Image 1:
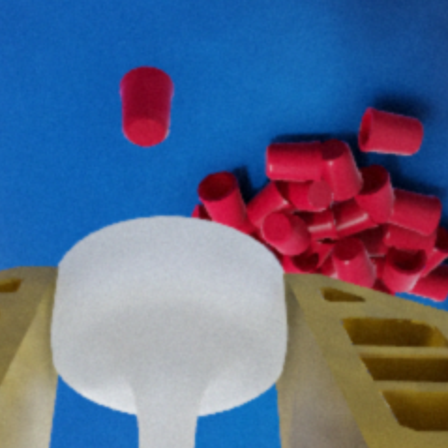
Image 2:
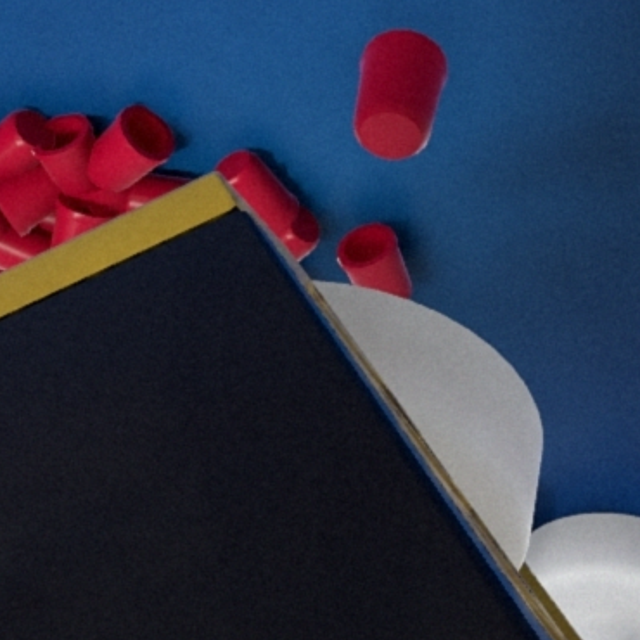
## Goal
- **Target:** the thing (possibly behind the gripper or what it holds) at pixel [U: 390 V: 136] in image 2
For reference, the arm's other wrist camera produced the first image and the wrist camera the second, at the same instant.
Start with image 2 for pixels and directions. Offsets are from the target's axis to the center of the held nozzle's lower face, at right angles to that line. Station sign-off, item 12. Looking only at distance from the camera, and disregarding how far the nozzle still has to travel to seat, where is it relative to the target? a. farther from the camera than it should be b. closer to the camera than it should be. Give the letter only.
a
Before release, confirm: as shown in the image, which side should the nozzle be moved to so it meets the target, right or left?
Left
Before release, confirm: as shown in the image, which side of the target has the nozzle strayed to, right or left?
Right
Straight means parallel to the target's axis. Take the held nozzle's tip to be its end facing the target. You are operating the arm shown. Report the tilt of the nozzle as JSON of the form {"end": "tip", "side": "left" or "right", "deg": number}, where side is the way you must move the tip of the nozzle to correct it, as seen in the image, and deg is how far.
{"end": "tip", "side": "left", "deg": 3}
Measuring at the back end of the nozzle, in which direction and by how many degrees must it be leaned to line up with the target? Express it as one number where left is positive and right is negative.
-3°
